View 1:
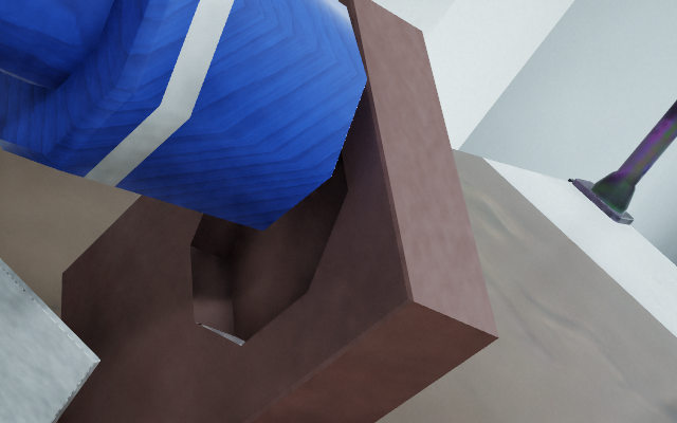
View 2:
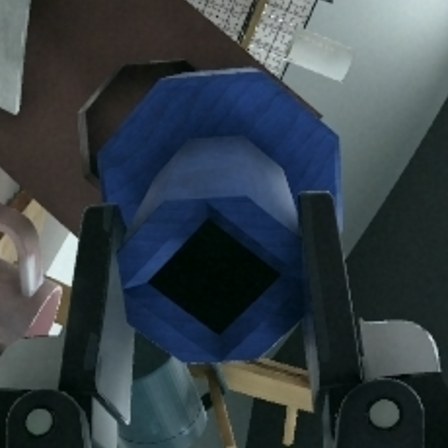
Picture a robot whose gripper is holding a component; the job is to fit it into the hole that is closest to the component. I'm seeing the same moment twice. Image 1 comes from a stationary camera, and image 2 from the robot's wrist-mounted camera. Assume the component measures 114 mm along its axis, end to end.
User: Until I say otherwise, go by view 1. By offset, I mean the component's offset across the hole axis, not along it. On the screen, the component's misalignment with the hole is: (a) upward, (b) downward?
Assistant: (a) upward
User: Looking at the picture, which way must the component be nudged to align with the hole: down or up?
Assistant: Down
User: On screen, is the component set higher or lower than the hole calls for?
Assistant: higher
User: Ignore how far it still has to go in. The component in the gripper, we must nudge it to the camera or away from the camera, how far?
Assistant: Away from the camera, 1.1 mm.
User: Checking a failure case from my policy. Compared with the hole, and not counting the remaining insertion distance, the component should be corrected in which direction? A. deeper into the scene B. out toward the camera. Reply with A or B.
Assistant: A
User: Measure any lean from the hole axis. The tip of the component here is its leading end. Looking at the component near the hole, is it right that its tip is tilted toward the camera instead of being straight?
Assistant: No
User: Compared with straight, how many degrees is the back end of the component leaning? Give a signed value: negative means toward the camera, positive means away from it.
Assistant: -6°
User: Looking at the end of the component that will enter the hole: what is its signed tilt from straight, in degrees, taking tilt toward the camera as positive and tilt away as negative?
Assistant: -6°
